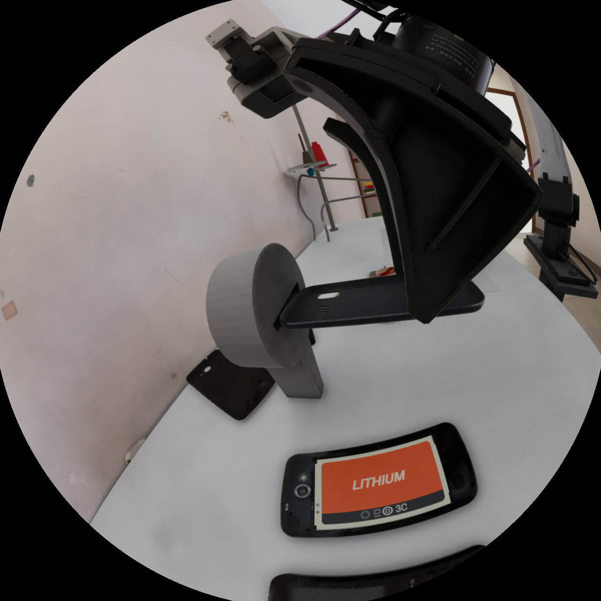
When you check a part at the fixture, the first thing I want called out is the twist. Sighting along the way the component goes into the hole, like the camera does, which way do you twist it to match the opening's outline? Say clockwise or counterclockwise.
counterclockwise
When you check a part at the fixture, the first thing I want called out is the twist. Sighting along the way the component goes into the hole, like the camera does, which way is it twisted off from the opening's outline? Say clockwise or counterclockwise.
clockwise
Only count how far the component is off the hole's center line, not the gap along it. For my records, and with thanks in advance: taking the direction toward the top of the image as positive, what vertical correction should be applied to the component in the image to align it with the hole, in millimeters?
+1.5 mm
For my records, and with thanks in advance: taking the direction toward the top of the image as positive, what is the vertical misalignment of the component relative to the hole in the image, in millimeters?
-1.5 mm
